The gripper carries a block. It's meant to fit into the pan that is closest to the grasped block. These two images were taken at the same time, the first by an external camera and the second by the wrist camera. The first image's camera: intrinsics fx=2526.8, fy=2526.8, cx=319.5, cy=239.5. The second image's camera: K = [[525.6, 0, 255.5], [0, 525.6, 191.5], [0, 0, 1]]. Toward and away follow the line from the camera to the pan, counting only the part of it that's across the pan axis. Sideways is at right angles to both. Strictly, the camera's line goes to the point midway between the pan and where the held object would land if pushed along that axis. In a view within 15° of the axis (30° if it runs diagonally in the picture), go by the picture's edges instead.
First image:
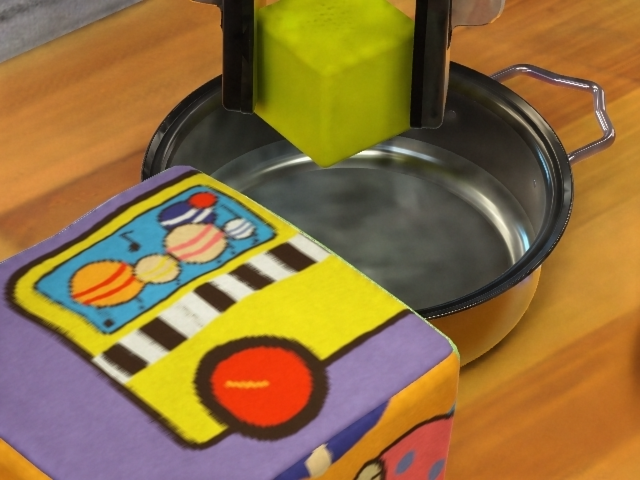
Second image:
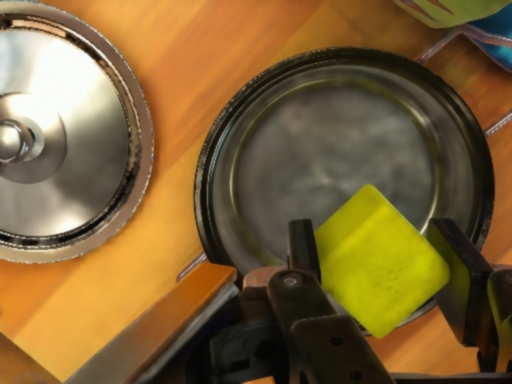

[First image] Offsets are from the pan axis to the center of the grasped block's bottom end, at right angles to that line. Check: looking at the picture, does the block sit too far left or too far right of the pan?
Too far left

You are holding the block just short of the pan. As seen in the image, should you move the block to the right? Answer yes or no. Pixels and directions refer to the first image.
Yes

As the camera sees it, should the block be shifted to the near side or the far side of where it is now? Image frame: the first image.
the near side

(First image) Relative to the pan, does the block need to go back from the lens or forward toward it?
Forward toward the lens, 13 mm.

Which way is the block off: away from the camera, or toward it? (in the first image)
away
